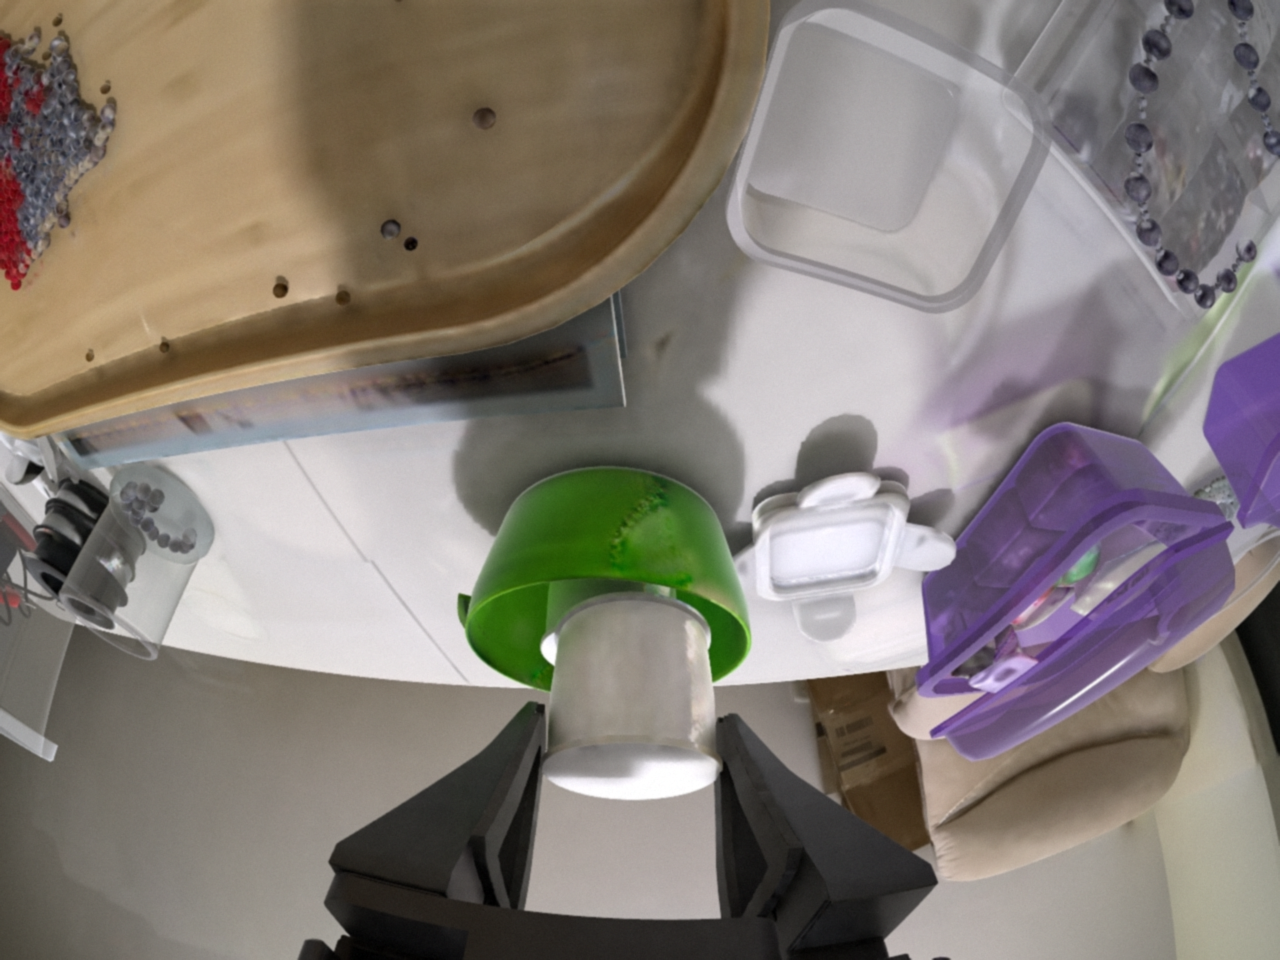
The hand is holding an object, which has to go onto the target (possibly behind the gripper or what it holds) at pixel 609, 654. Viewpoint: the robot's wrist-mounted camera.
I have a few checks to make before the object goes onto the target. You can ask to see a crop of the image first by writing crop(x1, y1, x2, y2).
crop(470, 400, 860, 790)
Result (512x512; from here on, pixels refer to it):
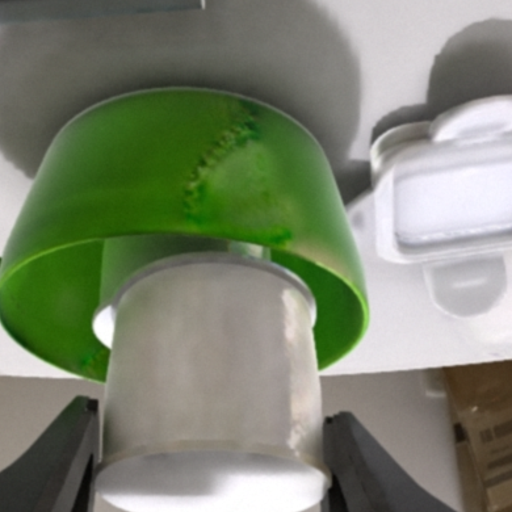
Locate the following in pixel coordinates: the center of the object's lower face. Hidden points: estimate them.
(213, 312)
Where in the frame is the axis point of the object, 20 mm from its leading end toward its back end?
(212, 386)
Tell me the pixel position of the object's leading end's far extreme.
(210, 361)
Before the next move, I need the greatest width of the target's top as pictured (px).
183
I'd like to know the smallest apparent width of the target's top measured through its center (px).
76
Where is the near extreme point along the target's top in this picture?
(183, 291)
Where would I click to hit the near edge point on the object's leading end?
(217, 249)
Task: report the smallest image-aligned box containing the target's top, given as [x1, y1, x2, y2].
[91, 292, 274, 368]
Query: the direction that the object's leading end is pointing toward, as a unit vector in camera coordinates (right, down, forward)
[0.00, -0.65, 0.76]
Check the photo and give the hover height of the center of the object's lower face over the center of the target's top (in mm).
3.9
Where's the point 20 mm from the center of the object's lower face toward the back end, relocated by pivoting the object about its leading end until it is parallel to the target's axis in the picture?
(212, 390)
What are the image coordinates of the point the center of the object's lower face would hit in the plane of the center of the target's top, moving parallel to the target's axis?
(213, 298)
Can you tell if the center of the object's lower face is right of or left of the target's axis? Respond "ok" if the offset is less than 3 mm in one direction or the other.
right
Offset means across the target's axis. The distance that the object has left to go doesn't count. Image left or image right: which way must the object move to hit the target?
Image left
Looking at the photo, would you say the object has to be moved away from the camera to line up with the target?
Yes
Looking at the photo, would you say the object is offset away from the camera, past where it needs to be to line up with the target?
No
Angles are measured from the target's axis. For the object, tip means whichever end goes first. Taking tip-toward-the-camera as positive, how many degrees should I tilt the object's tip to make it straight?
7 degrees
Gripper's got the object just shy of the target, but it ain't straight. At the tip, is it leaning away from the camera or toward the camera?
Away
